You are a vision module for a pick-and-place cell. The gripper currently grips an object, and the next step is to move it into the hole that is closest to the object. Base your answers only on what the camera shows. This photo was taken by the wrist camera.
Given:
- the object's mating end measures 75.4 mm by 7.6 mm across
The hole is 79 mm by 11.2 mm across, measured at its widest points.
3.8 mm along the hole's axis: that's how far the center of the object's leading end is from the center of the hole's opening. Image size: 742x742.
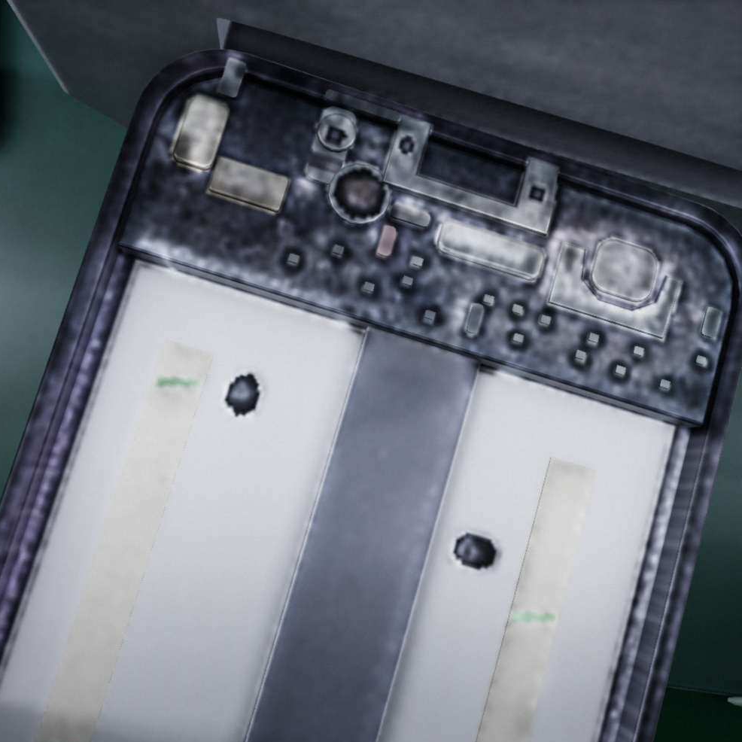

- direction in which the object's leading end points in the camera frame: [0.28, -0.95, 0.12]

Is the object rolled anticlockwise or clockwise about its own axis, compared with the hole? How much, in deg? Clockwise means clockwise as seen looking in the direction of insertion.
0°

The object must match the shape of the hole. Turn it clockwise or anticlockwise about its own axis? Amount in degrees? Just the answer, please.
0°
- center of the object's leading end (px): [470, 139]

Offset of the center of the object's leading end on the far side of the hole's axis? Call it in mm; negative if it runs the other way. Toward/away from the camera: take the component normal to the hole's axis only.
-2.2
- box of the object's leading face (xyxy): [203, 36, 740, 231]
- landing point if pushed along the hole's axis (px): [478, 110]
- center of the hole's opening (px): [535, 129]
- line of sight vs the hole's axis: 68°

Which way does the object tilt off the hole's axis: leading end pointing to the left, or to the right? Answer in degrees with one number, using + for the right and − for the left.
+2

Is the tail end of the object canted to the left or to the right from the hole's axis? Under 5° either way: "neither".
neither

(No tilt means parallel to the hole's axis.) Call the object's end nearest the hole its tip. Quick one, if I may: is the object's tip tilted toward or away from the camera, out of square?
Away

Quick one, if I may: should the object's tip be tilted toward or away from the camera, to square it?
Toward
